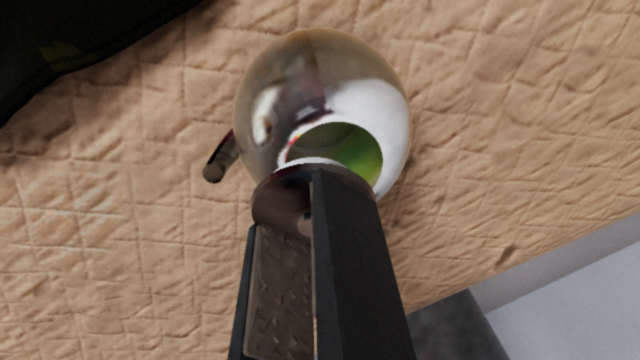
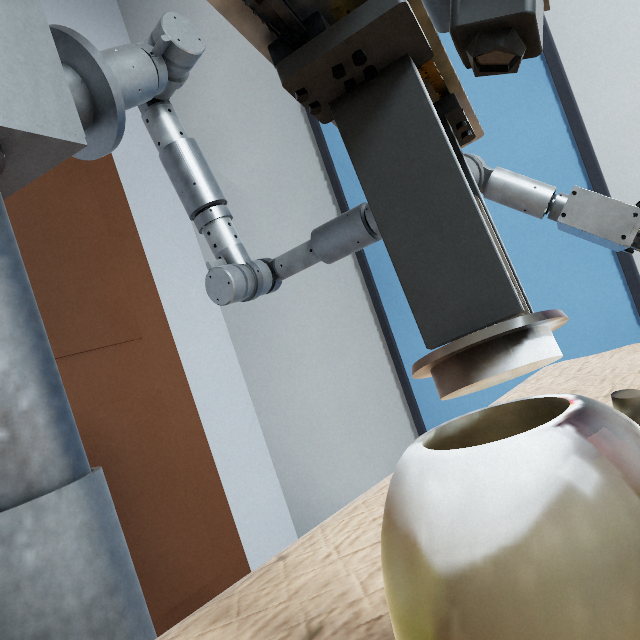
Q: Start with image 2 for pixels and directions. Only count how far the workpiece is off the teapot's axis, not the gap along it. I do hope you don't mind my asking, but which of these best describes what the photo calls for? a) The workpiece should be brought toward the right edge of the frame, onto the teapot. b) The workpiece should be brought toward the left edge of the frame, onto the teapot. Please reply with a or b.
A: b
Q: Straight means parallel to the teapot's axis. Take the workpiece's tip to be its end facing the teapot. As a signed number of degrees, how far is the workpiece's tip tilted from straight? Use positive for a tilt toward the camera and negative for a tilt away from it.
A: +13°
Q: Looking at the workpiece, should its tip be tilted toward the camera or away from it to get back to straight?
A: away
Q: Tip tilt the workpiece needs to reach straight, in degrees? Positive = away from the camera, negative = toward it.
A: +13°
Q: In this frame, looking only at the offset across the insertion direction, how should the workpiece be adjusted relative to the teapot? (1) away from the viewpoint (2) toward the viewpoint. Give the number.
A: 2
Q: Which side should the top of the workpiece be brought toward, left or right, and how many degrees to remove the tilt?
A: Right, 3°
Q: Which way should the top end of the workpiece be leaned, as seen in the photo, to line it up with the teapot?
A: Right
